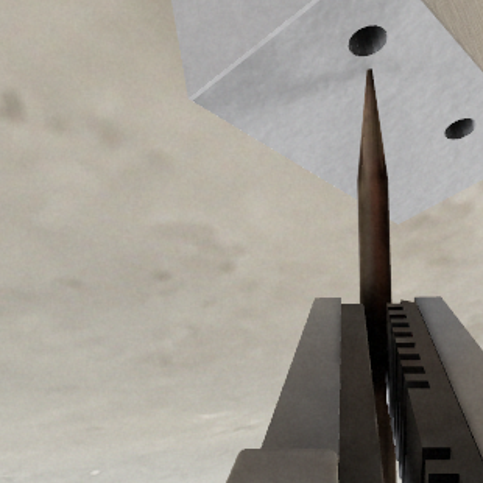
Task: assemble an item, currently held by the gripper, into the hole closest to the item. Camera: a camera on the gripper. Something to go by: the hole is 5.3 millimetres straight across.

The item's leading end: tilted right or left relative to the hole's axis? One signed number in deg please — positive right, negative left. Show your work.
Leading end at [369, 70]
50 mm back along its center line: [378, 426]
If it were straight, that would be at [461, 407]
The difference has a component of 88.7 px left
At about 7.92 px/mm, that's 88.7 / 7.92 = 11.2 mm
Its rear end leans asin(11.2 / 50) = 13° that way, so its leading end points right
Answer: +13
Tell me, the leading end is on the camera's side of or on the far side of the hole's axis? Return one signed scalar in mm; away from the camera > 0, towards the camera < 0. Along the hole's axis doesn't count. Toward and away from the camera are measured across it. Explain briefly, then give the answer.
Leading end at [369, 70], hole at [367, 41]
Gap along the axis ≈ 0.4 mm
Pushed straight in, it lands at [368, 67]
Its miss has a component of 25.2 px away from the camera
Scale that way ≈ 5.05 px/mm
Offset = 25.2 / 5.05 = 5.0 mm
Answer: +5.0
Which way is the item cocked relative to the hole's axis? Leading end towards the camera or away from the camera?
Towards
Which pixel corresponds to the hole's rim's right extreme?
[387, 34]
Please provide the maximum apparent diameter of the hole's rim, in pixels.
42 px
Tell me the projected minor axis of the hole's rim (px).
28 px
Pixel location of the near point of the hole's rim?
[364, 27]
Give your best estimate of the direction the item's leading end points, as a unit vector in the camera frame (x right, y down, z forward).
[-0.02, -1.00, 0.08]
